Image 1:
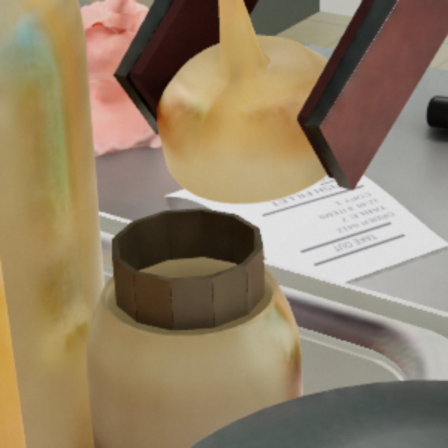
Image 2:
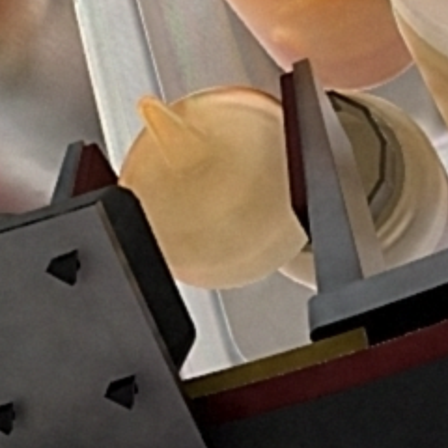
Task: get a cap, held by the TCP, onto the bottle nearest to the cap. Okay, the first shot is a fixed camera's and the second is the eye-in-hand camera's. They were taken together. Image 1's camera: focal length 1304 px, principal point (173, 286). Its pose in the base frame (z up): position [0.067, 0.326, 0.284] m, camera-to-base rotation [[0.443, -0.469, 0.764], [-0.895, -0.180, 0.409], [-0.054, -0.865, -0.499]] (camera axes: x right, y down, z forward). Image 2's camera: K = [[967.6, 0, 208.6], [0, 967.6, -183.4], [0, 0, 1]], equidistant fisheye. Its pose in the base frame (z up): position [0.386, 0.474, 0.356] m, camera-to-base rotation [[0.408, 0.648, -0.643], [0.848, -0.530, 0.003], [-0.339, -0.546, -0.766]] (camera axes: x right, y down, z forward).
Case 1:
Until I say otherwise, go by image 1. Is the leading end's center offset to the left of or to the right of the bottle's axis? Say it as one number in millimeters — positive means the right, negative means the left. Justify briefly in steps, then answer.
Leading end at (257, 146), bottle at (186, 242)
Gap along the axis ≈ 24.1 mm
Pushed straight on, it lands at (260, 239)
Its miss has a component of 73.3 px to the right
Scale that way ≈ 4.23 px/mm
Offset = 73.3 / 4.23 = 17.3 mm
So: +17.3

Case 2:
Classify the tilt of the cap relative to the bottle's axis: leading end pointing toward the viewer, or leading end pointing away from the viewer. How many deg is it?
away, 13 degrees
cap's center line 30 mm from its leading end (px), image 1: (237, 34)
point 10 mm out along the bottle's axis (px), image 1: (184, 204)
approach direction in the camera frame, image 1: [0.05, 0.86, 0.50]
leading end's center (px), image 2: (233, 199)
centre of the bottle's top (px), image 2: (310, 161)
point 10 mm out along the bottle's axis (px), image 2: (299, 151)
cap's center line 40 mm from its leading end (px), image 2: (147, 104)
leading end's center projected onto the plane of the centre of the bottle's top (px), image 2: (266, 220)

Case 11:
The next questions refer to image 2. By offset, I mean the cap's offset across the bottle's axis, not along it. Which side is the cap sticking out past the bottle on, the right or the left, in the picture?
left

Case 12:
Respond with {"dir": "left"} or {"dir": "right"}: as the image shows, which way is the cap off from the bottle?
{"dir": "left"}

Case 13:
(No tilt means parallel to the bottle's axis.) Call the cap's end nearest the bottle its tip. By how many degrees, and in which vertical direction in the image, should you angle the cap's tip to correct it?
14° up

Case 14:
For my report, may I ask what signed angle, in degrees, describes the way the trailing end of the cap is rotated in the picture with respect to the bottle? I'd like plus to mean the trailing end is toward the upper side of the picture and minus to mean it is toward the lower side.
+14°

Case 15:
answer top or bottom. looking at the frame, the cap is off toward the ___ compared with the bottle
bottom

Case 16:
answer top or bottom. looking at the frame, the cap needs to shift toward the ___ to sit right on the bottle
top
